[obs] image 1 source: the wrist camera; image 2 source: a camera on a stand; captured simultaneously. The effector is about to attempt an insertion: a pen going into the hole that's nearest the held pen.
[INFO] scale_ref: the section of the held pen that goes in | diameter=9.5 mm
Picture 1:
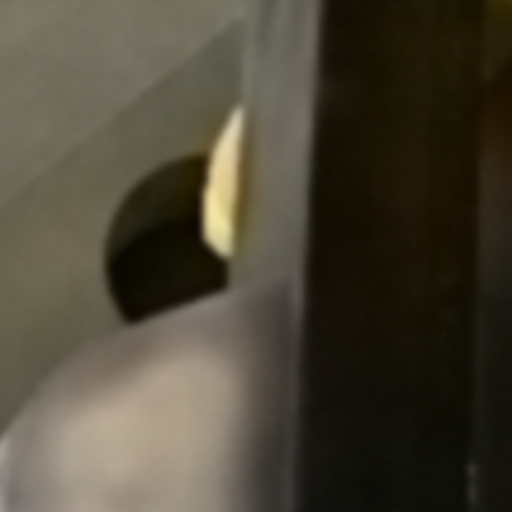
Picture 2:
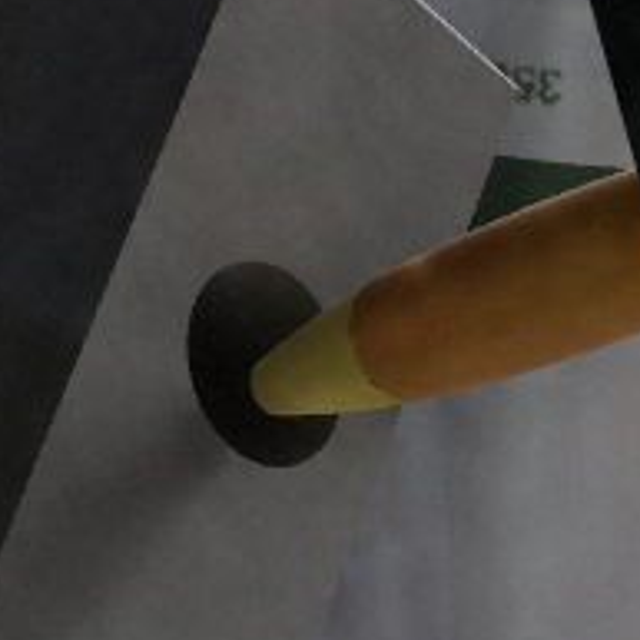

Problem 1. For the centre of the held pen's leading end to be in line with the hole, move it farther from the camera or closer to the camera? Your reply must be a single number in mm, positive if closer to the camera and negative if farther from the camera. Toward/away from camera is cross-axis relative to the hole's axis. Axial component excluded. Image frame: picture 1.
+2
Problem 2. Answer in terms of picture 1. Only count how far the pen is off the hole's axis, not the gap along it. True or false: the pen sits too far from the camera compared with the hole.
True
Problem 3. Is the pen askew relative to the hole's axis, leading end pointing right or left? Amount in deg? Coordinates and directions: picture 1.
Left, 7°
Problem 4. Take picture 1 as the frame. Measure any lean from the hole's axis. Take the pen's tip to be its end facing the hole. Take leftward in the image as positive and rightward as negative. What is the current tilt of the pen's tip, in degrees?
7°
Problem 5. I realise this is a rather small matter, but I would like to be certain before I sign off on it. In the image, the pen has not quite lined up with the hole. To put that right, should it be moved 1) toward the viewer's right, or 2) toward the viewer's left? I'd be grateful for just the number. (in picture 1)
2
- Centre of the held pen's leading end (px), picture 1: (234, 229)
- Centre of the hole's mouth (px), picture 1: (212, 257)
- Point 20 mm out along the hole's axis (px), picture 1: (238, 177)
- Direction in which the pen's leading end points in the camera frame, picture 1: [-0.29, 0.36, 0.89]
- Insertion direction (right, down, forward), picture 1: [-0.19, 0.42, 0.89]
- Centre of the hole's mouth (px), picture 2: (265, 364)
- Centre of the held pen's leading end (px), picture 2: (272, 387)
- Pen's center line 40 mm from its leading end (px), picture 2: (625, 254)
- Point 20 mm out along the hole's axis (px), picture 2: (461, 306)
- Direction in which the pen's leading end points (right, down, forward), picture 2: [-0.59, 0.22, 0.78]
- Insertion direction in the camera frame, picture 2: [-0.68, 0.20, 0.71]
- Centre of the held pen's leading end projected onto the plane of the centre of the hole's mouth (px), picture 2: (259, 390)
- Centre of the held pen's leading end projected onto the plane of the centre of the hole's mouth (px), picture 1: (232, 234)
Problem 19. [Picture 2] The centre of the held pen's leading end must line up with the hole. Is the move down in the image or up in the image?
Up
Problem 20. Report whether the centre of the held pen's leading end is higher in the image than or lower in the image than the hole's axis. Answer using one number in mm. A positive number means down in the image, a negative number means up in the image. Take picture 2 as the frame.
+2
